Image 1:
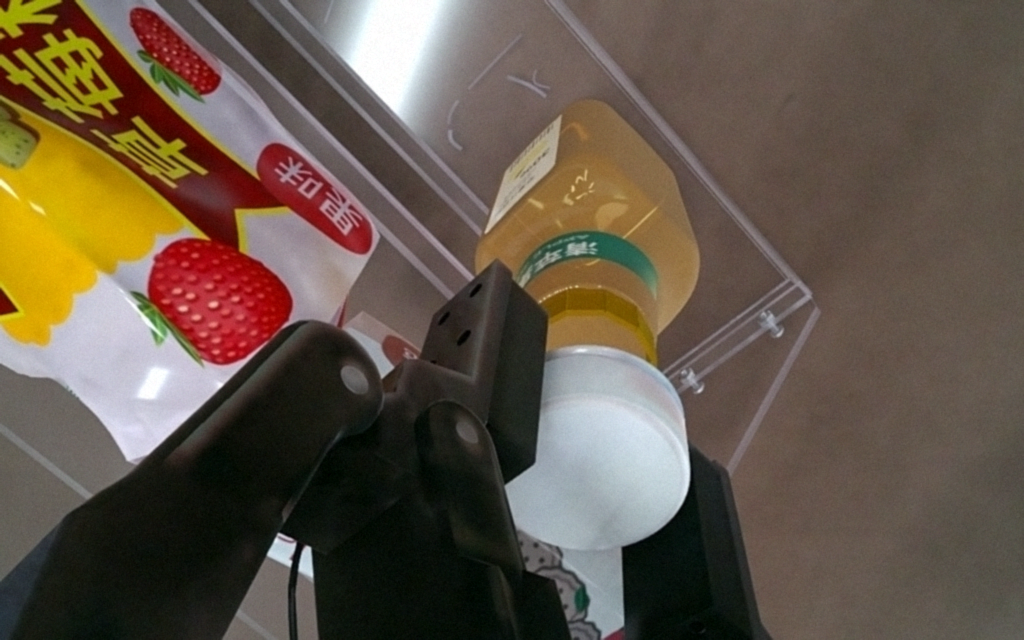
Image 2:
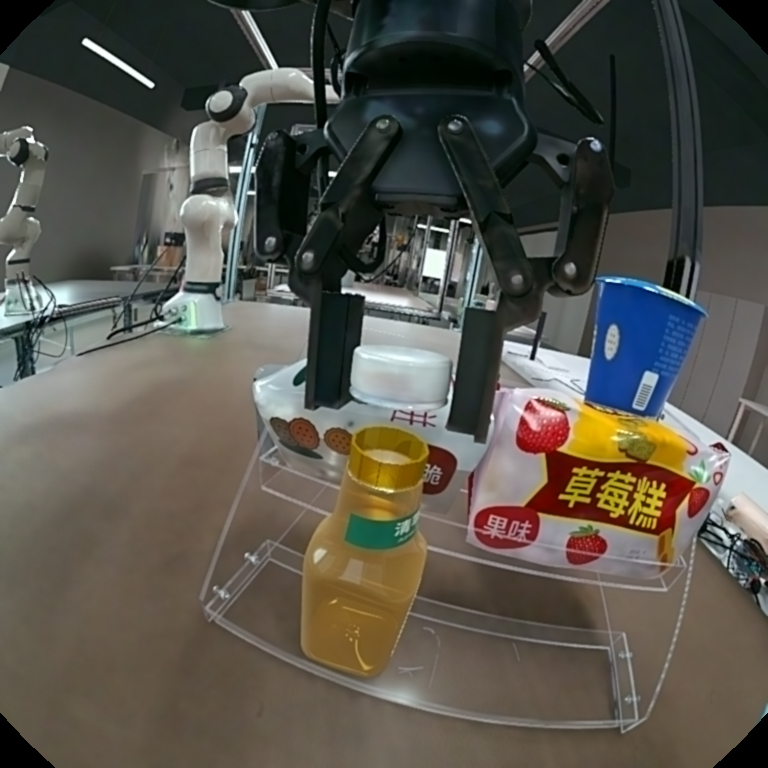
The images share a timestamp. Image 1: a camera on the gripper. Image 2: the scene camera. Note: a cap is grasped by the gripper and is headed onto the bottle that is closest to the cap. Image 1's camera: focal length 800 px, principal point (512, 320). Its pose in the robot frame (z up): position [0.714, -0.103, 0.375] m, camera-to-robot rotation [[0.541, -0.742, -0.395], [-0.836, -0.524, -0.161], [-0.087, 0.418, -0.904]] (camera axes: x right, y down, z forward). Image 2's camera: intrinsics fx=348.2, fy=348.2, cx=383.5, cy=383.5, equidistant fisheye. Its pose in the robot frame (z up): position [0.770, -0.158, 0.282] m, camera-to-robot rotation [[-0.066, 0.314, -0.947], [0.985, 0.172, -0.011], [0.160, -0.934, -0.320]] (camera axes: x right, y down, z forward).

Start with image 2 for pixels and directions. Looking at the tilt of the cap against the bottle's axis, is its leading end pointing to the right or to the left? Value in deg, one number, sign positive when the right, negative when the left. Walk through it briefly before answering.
Leading end at (399, 395)
10 mm back along its center line: (402, 370)
If it were straight, that would be at (403, 371)
The difference has a component of 1.5 px to the left
At about 2.59 px/mm, that's 1.5 / 2.59 = 0.6 mm
Its tail end leans asin(0.6 / 10) = 3° that way, so its leading end points to the right
Final answer: 3
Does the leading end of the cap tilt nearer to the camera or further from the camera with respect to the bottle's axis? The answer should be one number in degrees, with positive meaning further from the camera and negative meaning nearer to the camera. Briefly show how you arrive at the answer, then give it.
If it were straight, the cap would be seen about 70° from end-on
It's seen about 75° from end-on
Its tail end leans 75 - 70 = 5° further from the camera, so its leading end points nearer to the camera
Final answer: -5
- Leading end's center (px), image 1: (587, 424)
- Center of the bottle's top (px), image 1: (585, 374)
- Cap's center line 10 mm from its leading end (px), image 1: (586, 456)
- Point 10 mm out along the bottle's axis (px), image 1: (585, 396)
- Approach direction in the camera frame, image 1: [0.09, -0.42, 0.90]
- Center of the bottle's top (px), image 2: (390, 443)
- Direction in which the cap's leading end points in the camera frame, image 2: [-0.11, 0.97, 0.23]
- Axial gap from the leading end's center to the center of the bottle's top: 21.8 mm
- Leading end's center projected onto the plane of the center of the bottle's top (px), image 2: (389, 443)
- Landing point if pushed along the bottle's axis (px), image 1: (587, 373)
